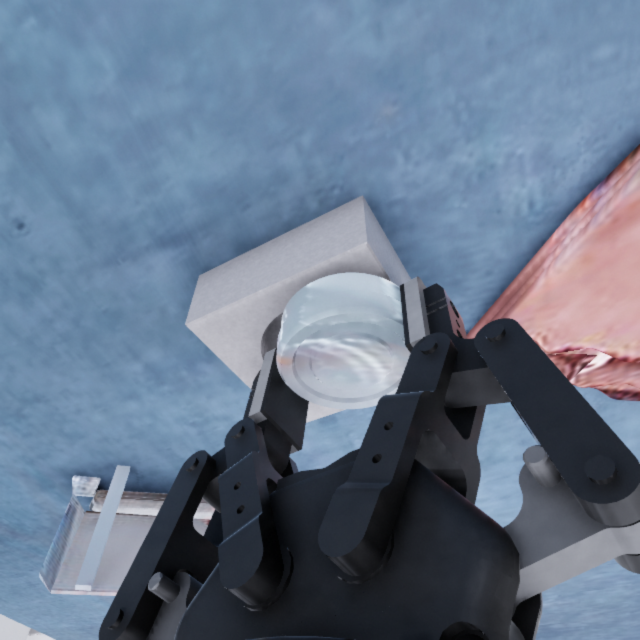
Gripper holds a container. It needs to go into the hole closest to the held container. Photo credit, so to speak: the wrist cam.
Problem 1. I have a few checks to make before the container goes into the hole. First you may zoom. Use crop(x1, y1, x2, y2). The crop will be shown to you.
crop(190, 130, 560, 500)
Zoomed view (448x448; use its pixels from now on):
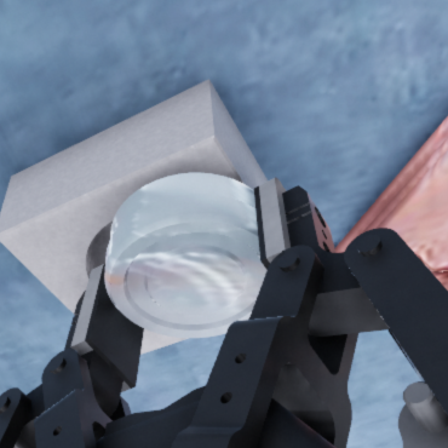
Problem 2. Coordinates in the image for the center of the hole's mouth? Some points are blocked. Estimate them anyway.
[165, 267]
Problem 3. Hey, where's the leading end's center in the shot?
[192, 232]
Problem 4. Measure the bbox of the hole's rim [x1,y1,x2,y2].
[85, 207, 245, 318]
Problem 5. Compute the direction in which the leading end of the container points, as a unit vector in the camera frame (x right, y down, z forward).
[-0.02, -0.69, 0.73]
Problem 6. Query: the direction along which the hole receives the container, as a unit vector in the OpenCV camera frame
[0.01, -0.68, 0.73]
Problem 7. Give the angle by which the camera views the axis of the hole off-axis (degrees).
46 degrees
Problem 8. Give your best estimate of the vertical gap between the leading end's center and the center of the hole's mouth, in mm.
2.2 mm
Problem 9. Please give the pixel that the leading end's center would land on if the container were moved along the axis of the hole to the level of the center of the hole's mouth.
[191, 228]
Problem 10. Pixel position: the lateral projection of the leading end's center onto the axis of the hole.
[165, 272]
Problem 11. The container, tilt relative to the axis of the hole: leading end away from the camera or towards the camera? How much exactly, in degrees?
towards, 1 degree
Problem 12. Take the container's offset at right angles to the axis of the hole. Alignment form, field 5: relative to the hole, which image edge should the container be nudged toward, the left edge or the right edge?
Left edge
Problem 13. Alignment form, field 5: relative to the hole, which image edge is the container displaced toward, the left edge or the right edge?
Right edge
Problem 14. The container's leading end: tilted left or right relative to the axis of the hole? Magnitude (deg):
left, 1 degree
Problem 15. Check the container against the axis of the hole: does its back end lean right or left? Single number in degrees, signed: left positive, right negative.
-1
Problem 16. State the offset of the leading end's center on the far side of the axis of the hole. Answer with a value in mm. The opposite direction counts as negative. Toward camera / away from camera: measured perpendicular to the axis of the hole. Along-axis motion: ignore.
-17.7
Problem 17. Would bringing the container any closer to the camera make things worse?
Yes
